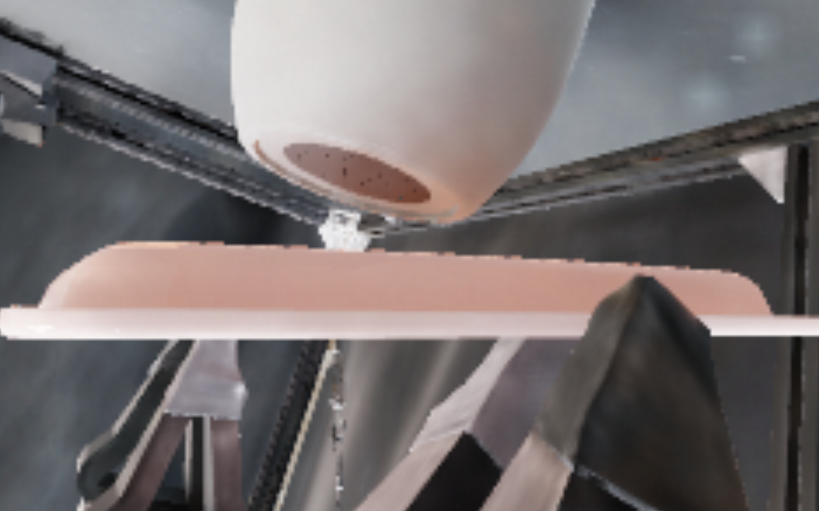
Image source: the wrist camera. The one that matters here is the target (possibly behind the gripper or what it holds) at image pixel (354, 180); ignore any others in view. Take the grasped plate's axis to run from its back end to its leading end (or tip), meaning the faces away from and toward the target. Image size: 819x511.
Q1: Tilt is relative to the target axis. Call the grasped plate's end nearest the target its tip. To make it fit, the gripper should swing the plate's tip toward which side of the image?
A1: Right

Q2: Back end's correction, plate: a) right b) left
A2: b

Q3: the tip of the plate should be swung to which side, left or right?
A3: right

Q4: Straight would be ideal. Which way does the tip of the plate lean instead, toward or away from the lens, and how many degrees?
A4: Toward the lens, 4°

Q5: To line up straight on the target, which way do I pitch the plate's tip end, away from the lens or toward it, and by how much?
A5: Away from the lens, 4°
